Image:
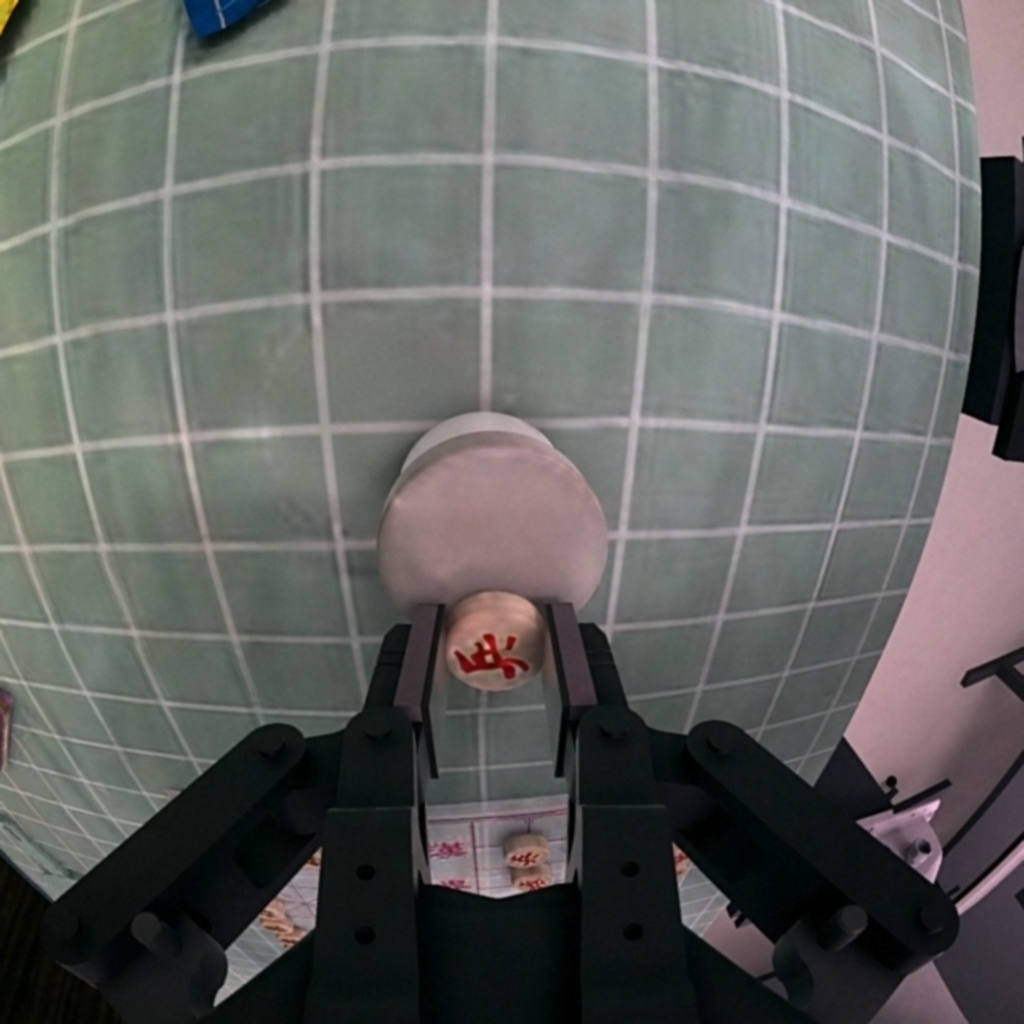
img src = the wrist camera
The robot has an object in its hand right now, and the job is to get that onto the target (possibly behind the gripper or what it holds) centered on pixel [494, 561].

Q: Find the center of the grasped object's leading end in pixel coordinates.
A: [495, 630]
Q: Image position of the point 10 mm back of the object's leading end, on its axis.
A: [495, 655]
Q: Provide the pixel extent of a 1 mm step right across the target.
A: 4.3
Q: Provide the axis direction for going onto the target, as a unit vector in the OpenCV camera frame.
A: [-0.12, -0.41, 0.90]
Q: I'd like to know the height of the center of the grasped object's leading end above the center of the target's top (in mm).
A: 2 mm
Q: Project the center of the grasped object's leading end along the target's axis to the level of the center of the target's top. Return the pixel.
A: [494, 626]
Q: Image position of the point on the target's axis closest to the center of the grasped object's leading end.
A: [495, 564]
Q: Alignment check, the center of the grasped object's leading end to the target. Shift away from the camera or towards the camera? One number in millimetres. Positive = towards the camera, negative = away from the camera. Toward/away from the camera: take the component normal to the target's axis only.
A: 19
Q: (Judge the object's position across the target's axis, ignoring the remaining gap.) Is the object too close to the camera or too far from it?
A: Too far
